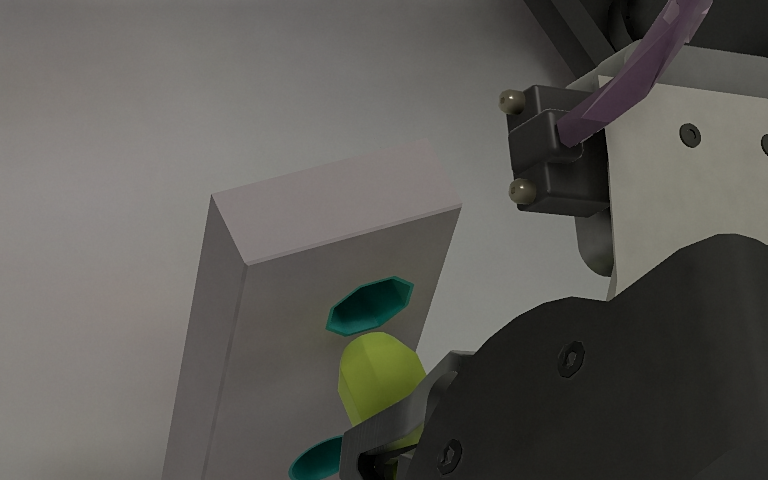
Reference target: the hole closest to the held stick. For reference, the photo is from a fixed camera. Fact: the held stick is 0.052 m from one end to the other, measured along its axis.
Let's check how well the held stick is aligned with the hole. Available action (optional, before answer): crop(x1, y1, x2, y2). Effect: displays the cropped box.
crop(220, 200, 450, 430)
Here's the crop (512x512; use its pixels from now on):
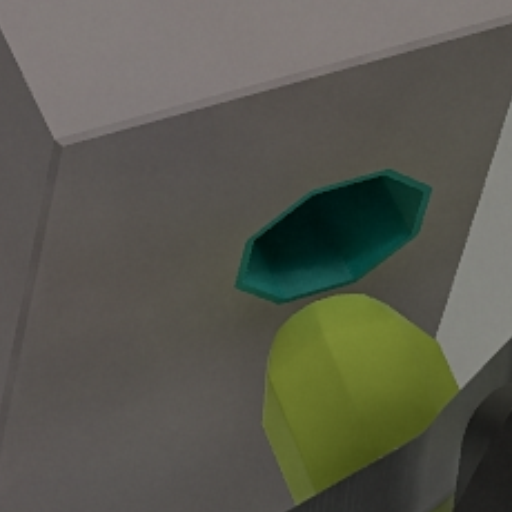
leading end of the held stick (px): (329, 334)
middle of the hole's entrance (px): (333, 237)
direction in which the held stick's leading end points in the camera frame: [-0.32, -0.70, 0.64]
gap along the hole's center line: 4.9 mm
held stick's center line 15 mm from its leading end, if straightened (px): (388, 452)
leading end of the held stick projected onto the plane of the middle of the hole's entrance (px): (310, 297)
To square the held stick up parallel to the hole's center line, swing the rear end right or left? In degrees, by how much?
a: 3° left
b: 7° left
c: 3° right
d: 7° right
c
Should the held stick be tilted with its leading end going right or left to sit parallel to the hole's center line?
left
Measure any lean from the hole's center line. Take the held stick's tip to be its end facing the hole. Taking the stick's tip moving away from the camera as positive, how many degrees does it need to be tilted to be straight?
-11°
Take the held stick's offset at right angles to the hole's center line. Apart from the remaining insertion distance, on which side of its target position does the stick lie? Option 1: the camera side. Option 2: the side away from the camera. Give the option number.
2
